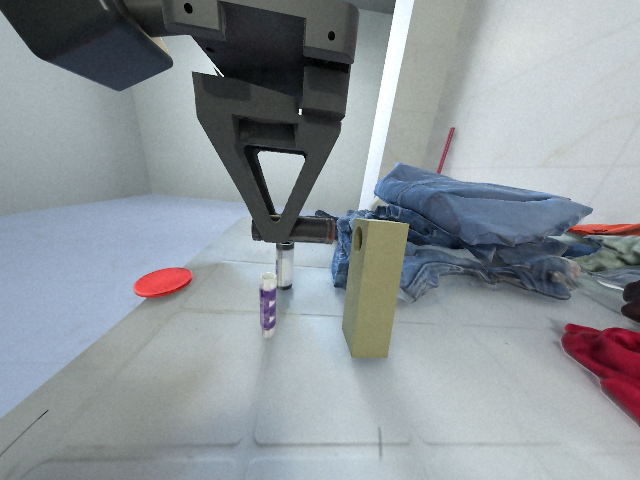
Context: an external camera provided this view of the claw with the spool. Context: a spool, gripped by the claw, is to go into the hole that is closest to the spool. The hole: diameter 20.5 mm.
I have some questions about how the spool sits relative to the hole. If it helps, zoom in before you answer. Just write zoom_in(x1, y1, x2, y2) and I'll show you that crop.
zoom_in(220, 130, 390, 300)
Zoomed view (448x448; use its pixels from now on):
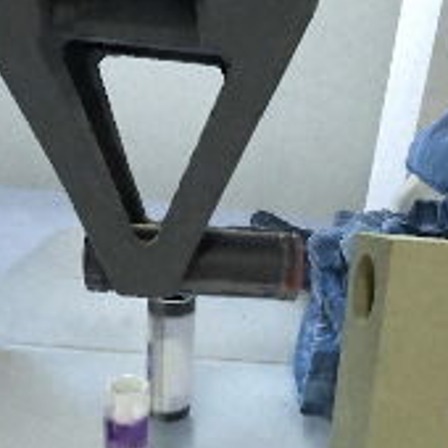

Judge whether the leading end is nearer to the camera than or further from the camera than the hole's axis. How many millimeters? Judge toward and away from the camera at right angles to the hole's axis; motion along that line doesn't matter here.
Unclear from this view: somewhere between 9.0 mm nearer and 1.0 mm further. A closer look or another angle would help.
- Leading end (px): (295, 268)
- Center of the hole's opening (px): (363, 288)
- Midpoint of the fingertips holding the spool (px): (149, 283)
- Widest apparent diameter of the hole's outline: 70 px
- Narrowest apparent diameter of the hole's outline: 22 px
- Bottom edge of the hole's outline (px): (360, 323)
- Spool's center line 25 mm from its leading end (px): (208, 262)
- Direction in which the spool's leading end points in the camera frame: [0.99, 0.05, 0.13]
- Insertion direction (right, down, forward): [0.99, 0.07, 0.12]
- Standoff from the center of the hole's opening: 20.6 mm
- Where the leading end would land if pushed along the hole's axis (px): (364, 273)
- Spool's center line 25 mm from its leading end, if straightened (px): (208, 261)
